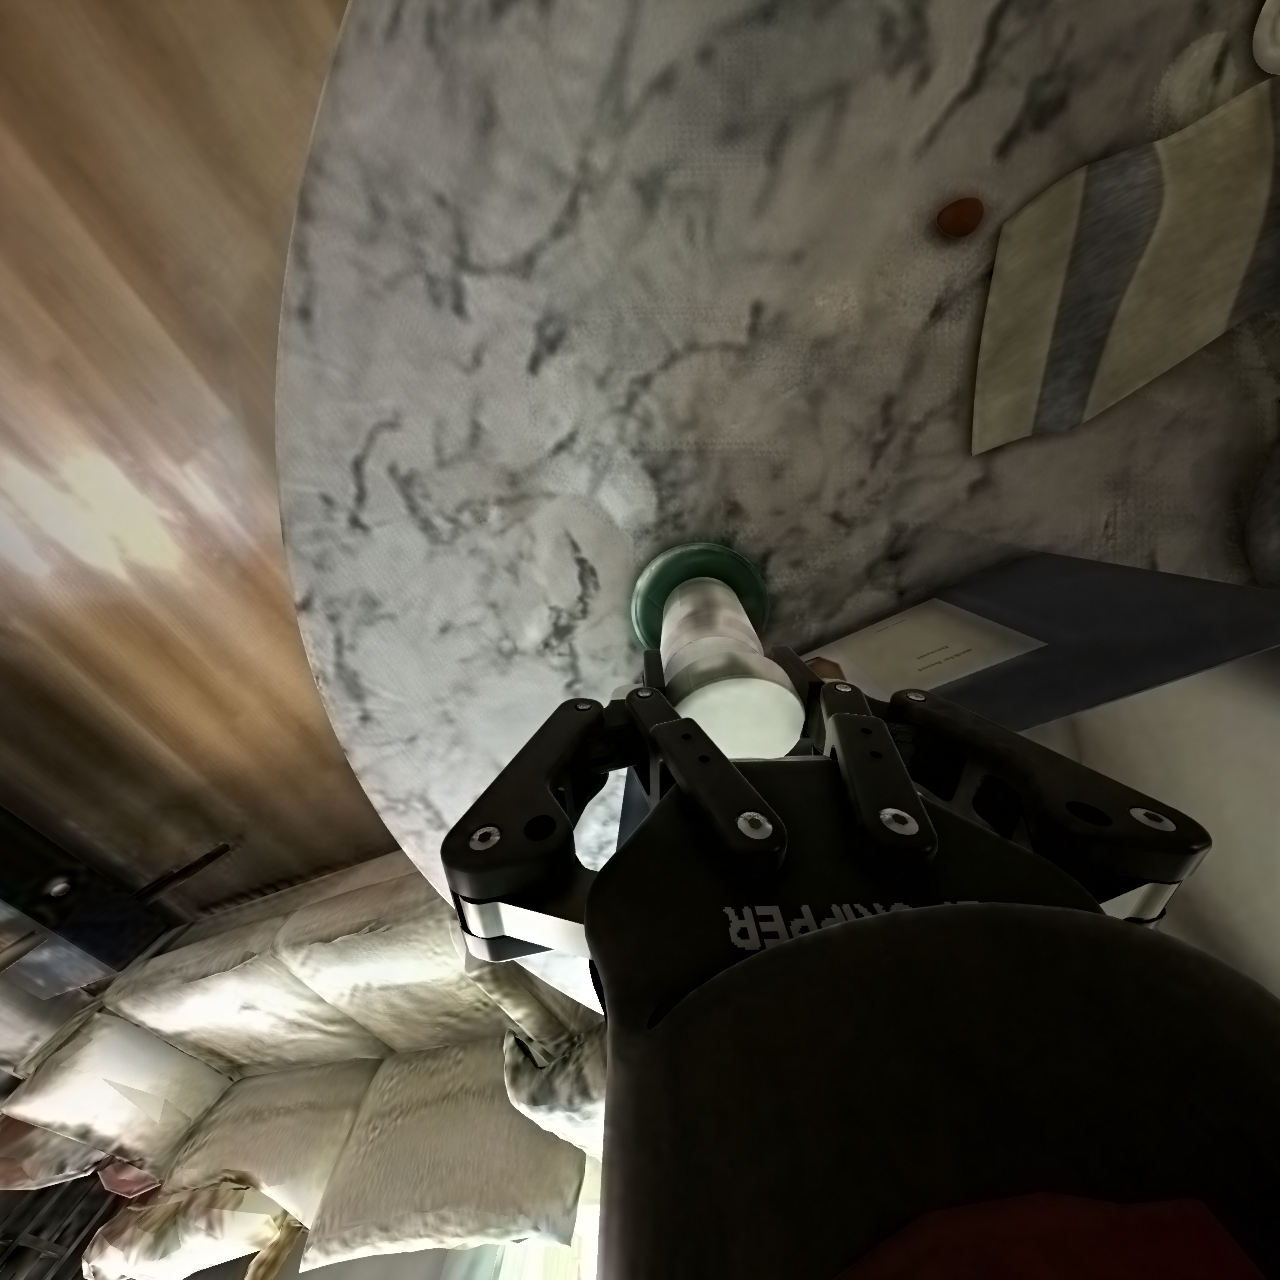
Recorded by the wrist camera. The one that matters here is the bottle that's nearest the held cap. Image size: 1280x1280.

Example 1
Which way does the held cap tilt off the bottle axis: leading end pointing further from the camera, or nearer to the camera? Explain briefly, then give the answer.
Leading end at (725, 705)
10 mm back along its center line: (731, 725)
If it were straight, that would be at (729, 721)
The difference has a component of 4.7 px further from the camera
At about 2.38 px/mm, that's 4.7 / 2.38 = 2.0 mm
Its back end leans asin(2.0 / 10) = 12° that way, so its leading end points nearer to the camera
Answer: nearer
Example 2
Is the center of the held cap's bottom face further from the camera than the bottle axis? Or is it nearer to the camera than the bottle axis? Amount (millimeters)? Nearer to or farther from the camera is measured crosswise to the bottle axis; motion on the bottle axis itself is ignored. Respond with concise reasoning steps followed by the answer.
Leading end at (725, 705), bottle at (715, 684)
Gap along the axis ≈ 17.6 mm
Pushed straight on, it lands at (720, 682)
Its miss has a component of 0.9 px nearer to the camera
Scale that way ≈ 2.1 px/mm
Offset = 0.9 / 2.1 = 0.4 mm
Answer: nearer, 0.4 mm
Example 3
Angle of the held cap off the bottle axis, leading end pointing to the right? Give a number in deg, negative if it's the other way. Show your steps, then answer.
Leading end at (725, 705)
10 mm back along its center line: (731, 725)
If it were straight, that would be at (729, 721)
The difference has a component of 1.6 px to the right
At about 2.9 px/mm, that's 1.6 / 2.9 = 0.6 mm
Its back end leans asin(0.6 / 10) = 3° that way, so its leading end points to the left
Answer: -3
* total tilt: 12°
